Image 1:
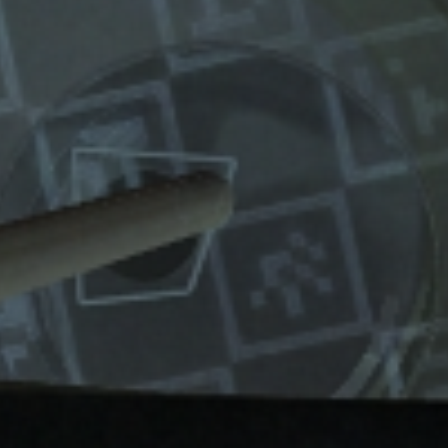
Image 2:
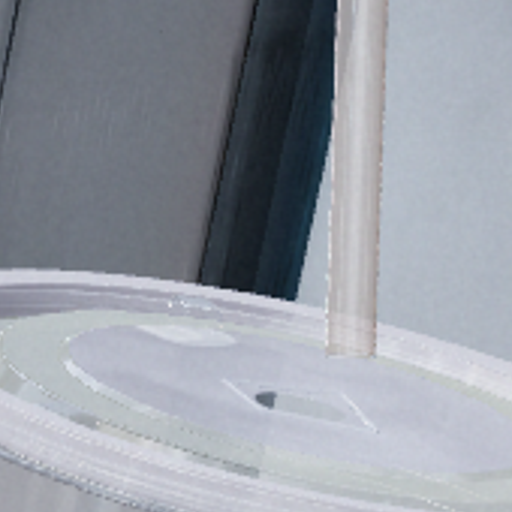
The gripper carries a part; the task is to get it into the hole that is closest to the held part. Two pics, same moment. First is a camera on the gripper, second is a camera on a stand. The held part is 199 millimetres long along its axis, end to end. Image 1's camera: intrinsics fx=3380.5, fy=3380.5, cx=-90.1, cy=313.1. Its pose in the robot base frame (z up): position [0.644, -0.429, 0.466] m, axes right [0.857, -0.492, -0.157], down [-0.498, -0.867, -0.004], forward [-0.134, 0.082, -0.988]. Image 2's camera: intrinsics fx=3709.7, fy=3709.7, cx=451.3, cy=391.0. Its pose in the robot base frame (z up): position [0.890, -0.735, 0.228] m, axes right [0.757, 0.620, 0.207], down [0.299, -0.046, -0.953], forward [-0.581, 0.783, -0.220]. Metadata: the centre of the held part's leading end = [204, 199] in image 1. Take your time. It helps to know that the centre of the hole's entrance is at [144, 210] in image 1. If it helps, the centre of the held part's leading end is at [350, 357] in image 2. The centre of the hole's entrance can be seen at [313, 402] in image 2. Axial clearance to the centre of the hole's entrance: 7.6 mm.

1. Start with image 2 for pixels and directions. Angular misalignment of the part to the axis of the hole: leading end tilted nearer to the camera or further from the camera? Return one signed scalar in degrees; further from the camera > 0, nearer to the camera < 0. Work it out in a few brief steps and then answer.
If it were straight, the part would be seen about 77° from end-on
It's seen about 85° from end-on
Its back end leans 85 - 77 = 8° further from the camera, so its leading end points nearer to the camera
=> -8
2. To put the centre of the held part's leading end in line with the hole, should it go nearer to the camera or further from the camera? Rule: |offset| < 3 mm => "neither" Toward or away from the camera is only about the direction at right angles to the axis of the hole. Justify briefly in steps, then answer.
Leading end at [350, 357], hole at [313, 402]
Gap along the axis ≈ 7.6 mm
Pushed straight in, it lands at [337, 419]
Its miss has a component of 11.4 px nearer to the camera
Scale that way ≈ 1.98 px/mm
Offset = 11.4 / 1.98 = 5.8 mm
=> Further
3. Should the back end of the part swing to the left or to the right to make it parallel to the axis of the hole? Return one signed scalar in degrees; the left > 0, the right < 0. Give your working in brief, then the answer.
Leading end at [350, 357]
30 mm back along its center line: [359, 97]
If it were straight, that would be at [403, 105]
The difference has a component of 44.6 px to the left
At about 8.75 px/mm, that's 44.6 / 8.75 = 5.1 mm
Its back end leans asin(5.1 / 30) = 10° that way, so its leading end points to the right
=> -10
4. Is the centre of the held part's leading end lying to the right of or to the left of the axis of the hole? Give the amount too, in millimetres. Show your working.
Leading end at [350, 357], hole at [313, 402]
Gap along the axis ≈ 7.6 mm
Pushed straight in, it lands at [337, 419]
Its miss has a component of 26.7 px to the right
Scale that way ≈ 8.56 px/mm
Offset = 26.7 / 8.56 = 3.1 mm
=> Right, 3.1 mm
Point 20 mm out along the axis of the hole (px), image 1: [126, 203]
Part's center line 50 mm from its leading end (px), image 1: [56, 244]
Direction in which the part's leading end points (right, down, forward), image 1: [0.33, -0.11, 0.94]
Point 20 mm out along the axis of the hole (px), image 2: [347, 239]
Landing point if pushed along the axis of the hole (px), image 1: [209, 202]
